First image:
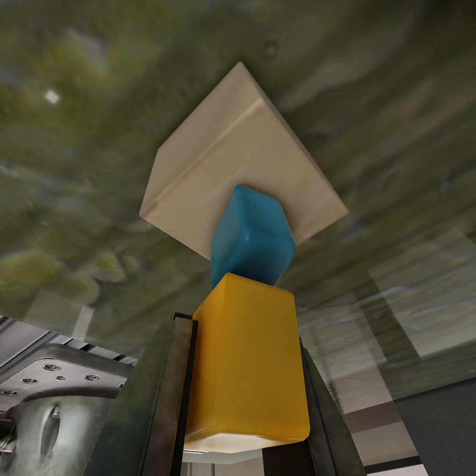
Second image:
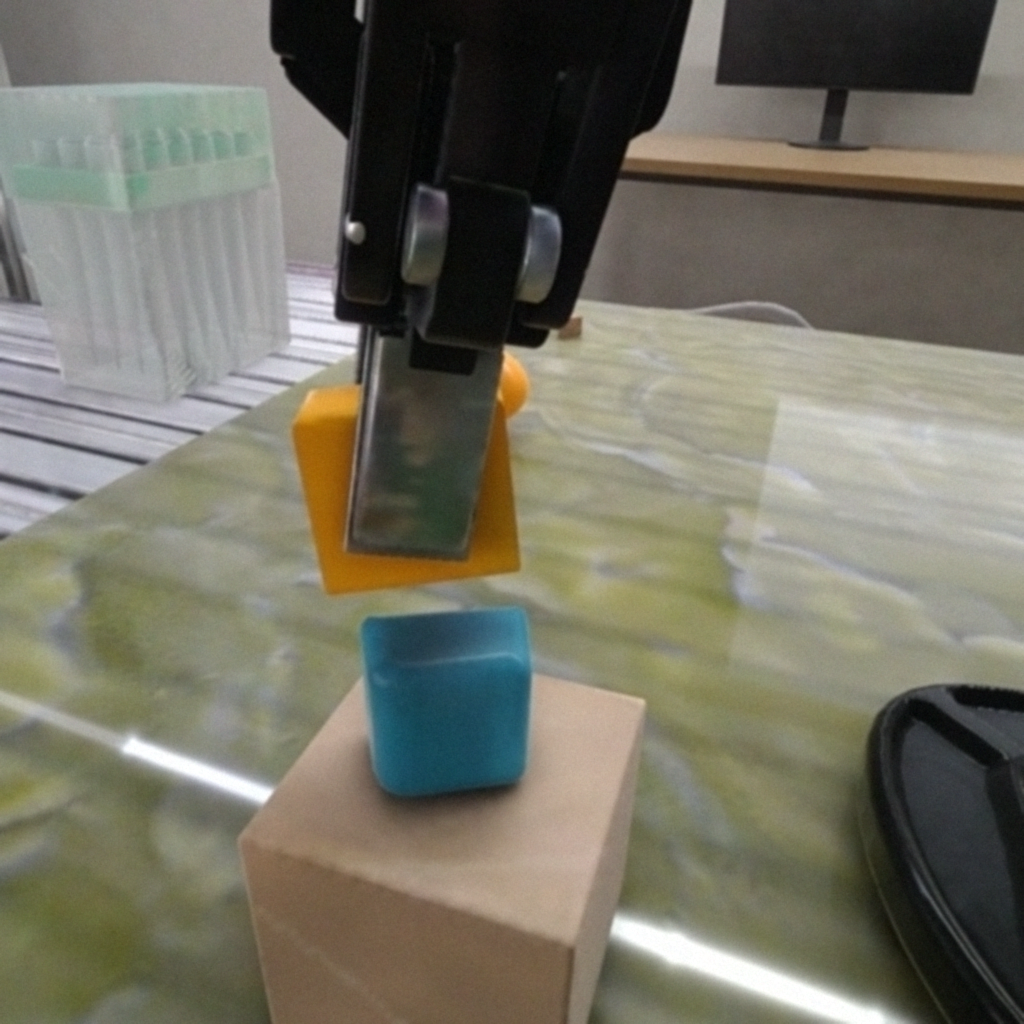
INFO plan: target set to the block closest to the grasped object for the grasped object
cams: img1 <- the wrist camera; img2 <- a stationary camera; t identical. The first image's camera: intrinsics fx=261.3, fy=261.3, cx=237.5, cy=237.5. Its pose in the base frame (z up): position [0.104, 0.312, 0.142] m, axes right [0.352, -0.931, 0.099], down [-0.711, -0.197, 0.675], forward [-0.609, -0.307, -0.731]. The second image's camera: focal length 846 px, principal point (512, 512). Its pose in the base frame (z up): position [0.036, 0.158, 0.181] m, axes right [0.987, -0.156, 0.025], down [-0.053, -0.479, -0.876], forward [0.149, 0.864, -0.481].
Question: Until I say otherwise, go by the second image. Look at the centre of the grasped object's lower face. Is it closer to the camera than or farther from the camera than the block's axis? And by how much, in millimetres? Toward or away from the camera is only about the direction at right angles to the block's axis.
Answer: Farther, 8 mm
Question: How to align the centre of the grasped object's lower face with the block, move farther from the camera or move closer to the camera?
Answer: Closer
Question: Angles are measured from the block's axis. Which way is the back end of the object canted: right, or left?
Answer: It's canted left.
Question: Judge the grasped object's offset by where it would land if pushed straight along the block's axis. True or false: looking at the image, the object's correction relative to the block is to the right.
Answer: True
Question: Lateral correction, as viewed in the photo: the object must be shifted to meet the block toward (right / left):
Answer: Right
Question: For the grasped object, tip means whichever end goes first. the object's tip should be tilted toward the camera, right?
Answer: no
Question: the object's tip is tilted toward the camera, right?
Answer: yes
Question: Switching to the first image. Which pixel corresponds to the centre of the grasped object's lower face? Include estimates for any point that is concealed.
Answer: (232, 307)
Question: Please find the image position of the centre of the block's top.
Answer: (255, 275)
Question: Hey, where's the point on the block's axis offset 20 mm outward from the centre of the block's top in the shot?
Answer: (266, 334)
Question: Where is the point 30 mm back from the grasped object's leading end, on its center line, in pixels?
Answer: (224, 436)
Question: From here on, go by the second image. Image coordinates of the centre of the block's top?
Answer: (448, 637)
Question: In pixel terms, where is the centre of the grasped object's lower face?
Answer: (425, 562)
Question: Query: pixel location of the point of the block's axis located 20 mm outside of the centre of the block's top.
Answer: (447, 539)
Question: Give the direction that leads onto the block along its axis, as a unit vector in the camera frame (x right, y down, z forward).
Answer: [-0.03, 0.88, 0.48]
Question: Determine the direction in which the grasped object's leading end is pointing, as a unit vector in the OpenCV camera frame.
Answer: [0.10, 0.91, 0.40]
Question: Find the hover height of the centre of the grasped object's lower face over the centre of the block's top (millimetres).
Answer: 11 mm
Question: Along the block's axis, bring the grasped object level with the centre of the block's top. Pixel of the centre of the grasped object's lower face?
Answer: (427, 612)
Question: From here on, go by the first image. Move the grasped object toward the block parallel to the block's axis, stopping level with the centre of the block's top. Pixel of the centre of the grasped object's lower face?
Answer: (229, 278)
